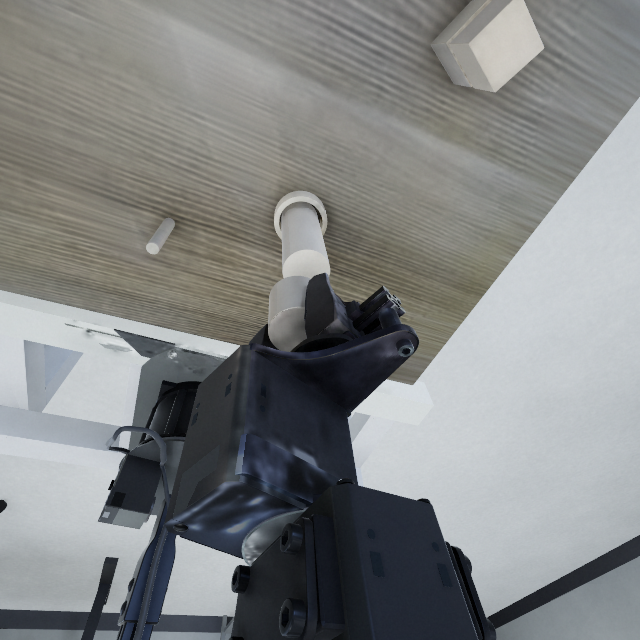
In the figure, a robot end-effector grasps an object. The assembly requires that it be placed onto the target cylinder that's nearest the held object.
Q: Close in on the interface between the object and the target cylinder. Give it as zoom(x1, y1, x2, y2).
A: zoom(210, 200, 360, 350)
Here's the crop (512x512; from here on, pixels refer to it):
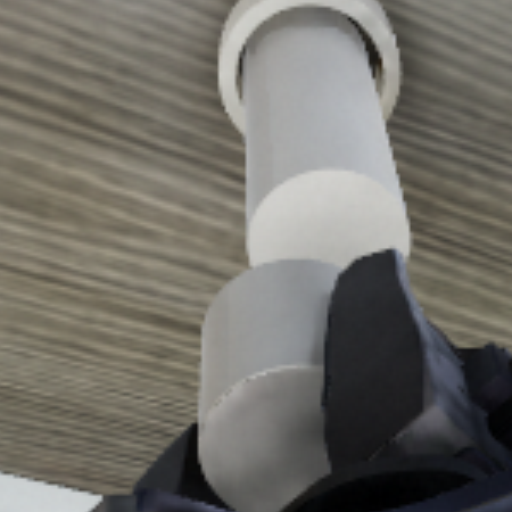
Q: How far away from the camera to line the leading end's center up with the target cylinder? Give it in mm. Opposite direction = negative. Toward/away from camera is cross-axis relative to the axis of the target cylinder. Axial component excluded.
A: 1
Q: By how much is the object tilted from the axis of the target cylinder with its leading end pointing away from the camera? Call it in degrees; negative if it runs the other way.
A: 0
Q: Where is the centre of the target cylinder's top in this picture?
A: (329, 244)
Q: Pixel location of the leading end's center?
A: (296, 339)
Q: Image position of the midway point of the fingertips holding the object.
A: (317, 395)
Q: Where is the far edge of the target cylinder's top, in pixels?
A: (335, 314)
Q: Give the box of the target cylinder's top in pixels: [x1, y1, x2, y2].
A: [247, 169, 409, 313]
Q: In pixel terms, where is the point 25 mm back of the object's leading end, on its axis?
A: (304, 435)
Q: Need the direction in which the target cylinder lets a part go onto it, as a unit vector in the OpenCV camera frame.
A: [-0.09, -0.59, 0.80]
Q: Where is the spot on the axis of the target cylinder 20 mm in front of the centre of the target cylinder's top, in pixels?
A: (336, 303)
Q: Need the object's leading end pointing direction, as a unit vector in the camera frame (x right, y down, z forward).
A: [-0.10, -0.58, 0.81]
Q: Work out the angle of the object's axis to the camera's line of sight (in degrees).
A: 33°
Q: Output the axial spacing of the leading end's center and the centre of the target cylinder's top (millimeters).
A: 31 mm
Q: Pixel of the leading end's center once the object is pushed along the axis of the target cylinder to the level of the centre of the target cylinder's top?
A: (290, 244)
